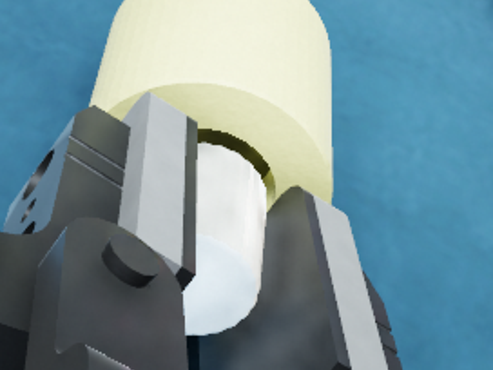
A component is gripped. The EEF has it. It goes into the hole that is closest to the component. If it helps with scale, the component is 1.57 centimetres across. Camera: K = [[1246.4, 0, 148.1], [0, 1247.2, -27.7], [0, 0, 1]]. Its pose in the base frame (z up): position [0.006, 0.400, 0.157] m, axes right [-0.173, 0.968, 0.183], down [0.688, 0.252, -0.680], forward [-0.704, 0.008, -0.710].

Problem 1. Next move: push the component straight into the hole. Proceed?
Not yet. Shift the component 2.7 mm away from the camera. Then push it straight in.

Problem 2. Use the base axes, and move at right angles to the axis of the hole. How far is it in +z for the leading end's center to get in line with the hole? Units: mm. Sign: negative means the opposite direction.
-2.6

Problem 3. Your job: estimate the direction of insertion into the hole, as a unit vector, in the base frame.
[-0.96, 0.00, -0.26]

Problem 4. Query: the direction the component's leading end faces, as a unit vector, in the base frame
[-0.96, 0.01, -0.27]

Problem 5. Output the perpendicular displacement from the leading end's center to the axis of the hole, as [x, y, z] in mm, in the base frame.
[0.7, 0.2, -2.6]

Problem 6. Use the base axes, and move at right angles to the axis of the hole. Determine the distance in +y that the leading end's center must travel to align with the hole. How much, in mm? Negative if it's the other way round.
0.2
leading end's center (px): (202, 193)
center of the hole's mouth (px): (201, 188)
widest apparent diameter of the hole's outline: 149 px
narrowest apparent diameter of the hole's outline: 117 px
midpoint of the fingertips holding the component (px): (198, 239)
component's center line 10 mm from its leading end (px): (194, 248)
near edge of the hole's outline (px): (208, 128)
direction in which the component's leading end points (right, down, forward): [0.13, -0.48, 0.87]
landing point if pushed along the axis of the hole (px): (204, 172)
